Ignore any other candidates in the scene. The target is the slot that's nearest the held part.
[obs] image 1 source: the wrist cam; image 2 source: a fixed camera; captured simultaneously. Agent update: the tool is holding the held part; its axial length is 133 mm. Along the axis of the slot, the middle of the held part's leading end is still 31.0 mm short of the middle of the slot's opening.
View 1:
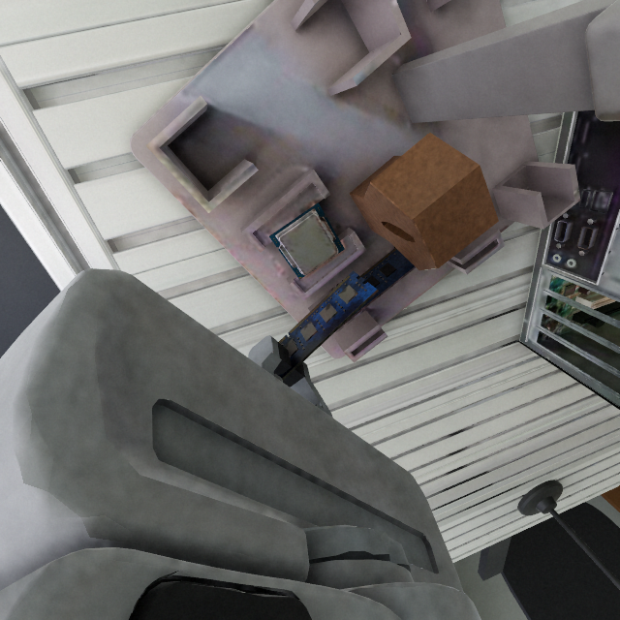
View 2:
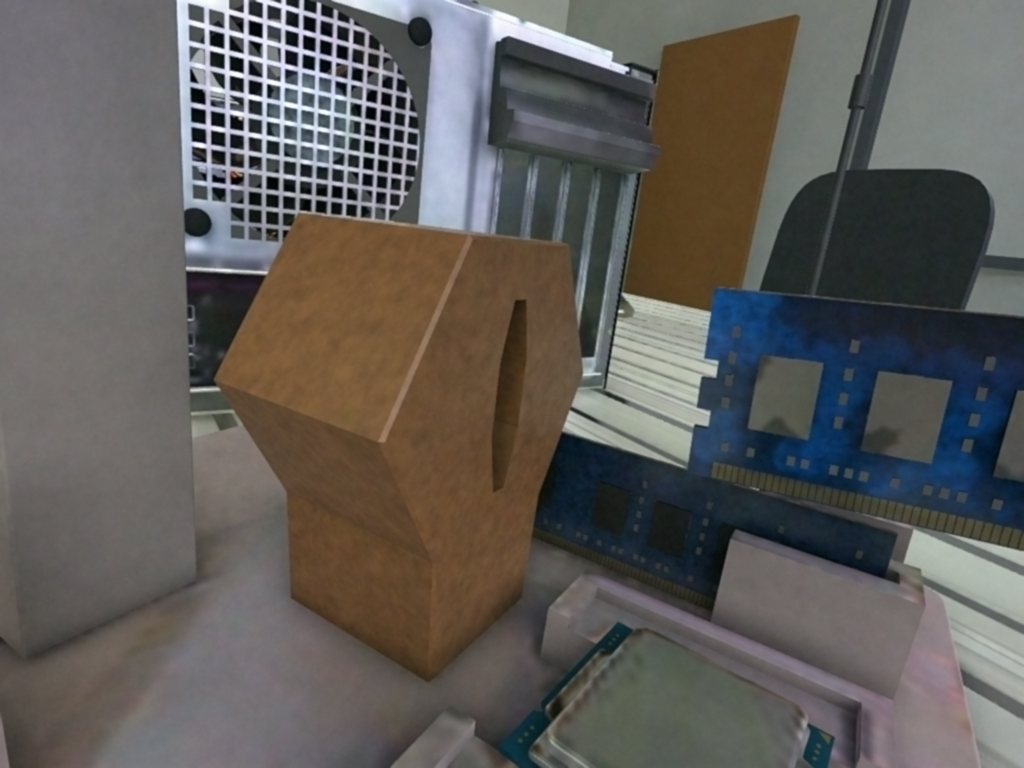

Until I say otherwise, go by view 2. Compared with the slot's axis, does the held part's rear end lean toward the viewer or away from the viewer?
away
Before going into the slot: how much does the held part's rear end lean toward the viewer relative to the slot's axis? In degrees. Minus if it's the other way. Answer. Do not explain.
-3
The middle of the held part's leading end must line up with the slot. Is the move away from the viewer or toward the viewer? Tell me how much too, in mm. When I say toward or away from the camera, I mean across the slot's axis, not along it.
toward, 3 mm
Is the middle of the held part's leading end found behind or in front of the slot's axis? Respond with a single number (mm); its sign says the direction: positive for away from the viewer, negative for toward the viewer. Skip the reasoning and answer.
3
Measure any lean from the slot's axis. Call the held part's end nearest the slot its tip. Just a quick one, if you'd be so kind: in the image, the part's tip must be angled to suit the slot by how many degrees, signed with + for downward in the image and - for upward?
-4°
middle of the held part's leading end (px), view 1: [365, 280]
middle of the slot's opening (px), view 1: [396, 231]
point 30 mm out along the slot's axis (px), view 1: [354, 265]
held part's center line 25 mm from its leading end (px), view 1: [332, 311]
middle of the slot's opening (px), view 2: [509, 399]
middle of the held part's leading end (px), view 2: [700, 382]
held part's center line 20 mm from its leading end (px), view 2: [844, 406]
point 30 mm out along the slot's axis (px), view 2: [672, 446]
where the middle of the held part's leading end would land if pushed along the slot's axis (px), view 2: [532, 343]
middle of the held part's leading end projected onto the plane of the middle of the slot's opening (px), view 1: [410, 243]
